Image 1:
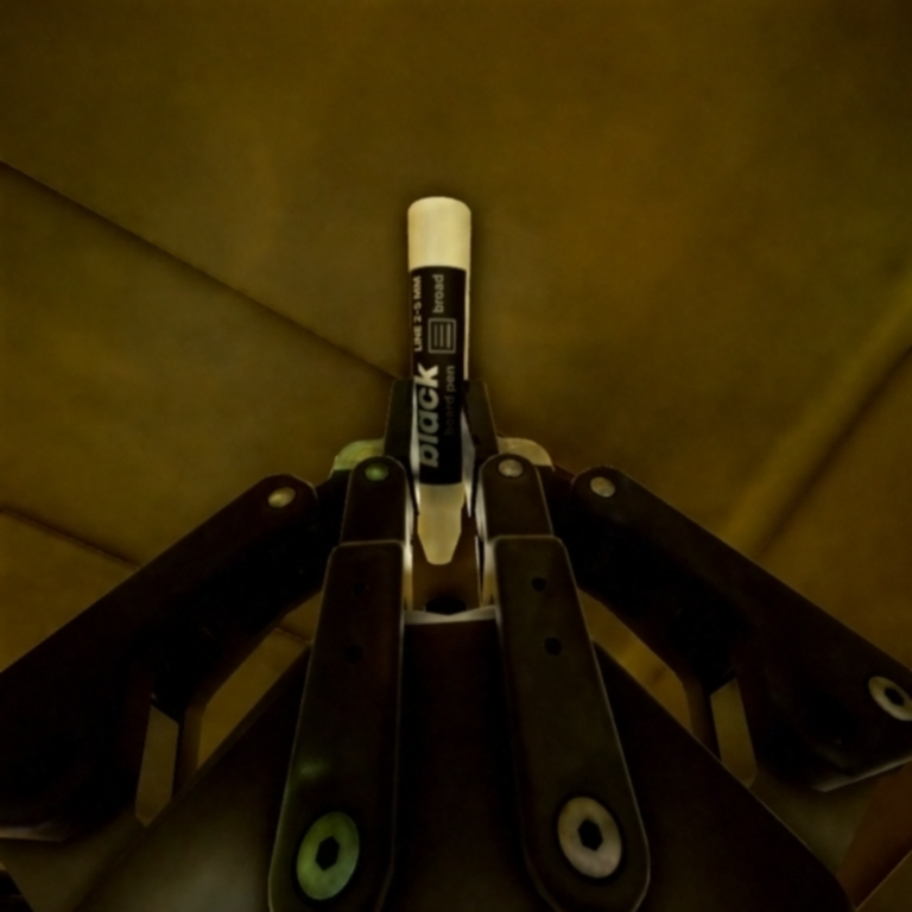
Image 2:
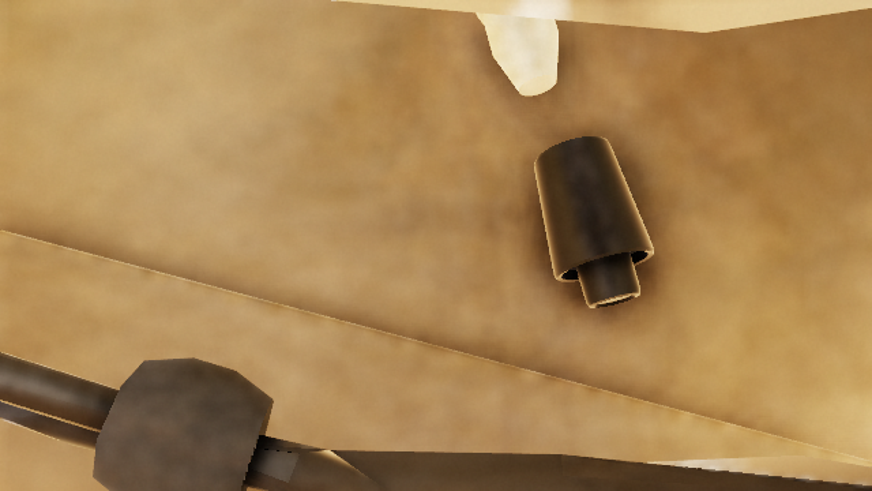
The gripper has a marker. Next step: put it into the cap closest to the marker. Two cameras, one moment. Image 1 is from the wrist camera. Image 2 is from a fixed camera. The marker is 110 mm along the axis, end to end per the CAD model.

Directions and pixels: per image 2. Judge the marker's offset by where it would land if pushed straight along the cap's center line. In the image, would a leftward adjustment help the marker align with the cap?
No
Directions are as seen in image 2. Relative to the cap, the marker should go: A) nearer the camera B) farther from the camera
A
